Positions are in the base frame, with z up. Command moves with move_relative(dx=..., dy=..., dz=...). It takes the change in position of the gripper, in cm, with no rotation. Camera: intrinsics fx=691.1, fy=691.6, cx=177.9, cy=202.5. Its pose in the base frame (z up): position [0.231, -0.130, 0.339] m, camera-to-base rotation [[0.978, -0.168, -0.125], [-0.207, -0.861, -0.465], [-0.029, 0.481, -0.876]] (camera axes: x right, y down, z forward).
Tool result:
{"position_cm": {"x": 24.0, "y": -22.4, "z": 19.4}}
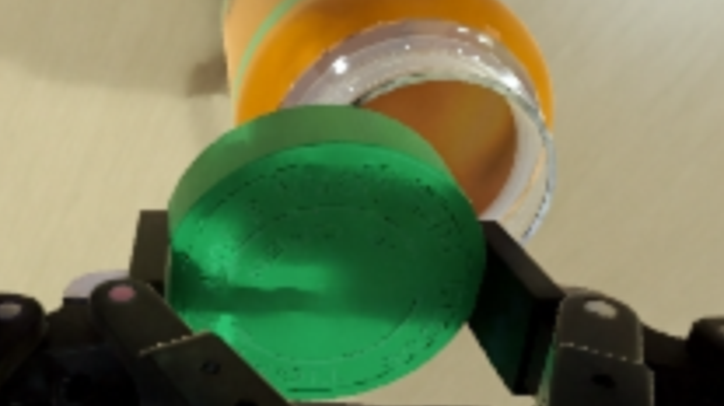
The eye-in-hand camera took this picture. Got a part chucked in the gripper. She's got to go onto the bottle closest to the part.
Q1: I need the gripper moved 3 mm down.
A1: move_relative(dx=0.0, dy=0.0, dz=-0.3)
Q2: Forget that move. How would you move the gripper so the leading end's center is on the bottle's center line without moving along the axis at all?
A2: move_relative(dx=2.9, dy=0.3, dz=0.0)
